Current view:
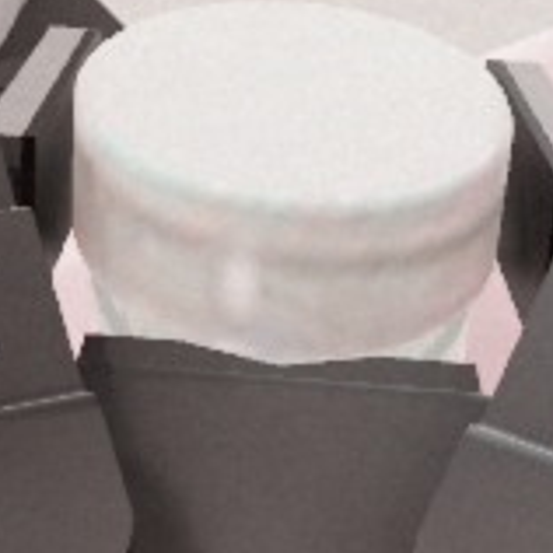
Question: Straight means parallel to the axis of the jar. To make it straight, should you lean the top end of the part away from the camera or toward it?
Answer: toward
